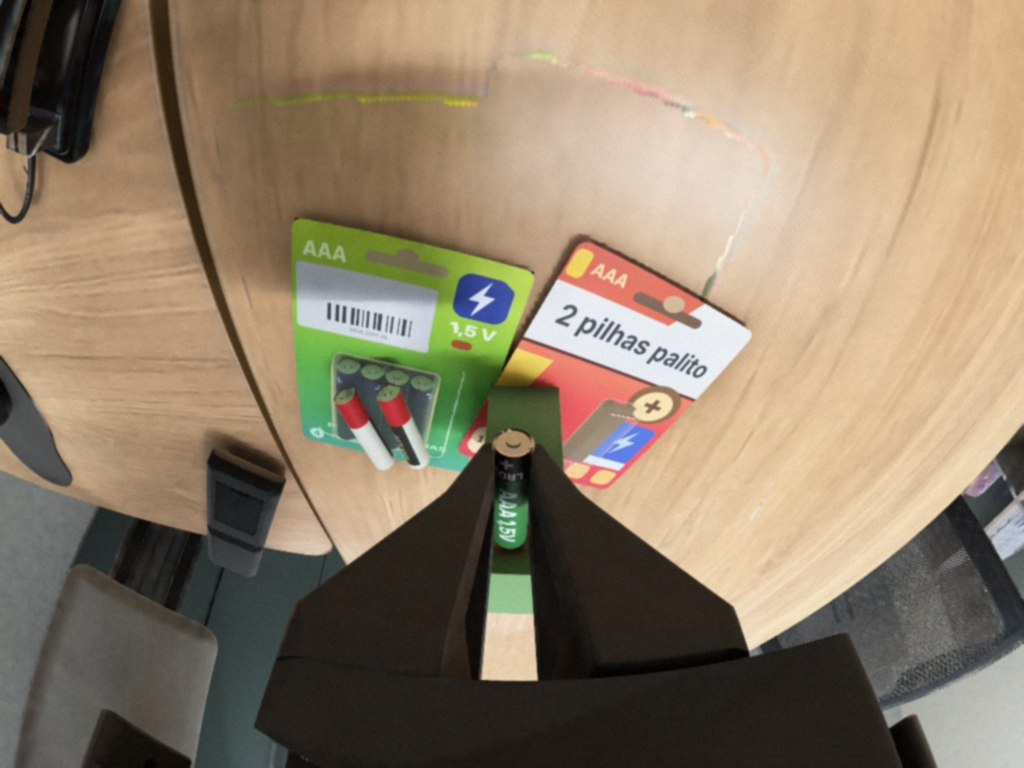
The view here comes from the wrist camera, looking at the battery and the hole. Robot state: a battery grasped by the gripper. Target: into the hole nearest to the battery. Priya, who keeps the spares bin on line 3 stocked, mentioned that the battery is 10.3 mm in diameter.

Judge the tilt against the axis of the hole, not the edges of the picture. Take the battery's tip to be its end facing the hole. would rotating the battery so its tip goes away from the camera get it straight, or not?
yes
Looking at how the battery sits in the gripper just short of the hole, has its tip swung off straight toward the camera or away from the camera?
Its tip has swung 3.6° toward the camera.
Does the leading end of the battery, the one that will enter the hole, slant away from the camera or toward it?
toward
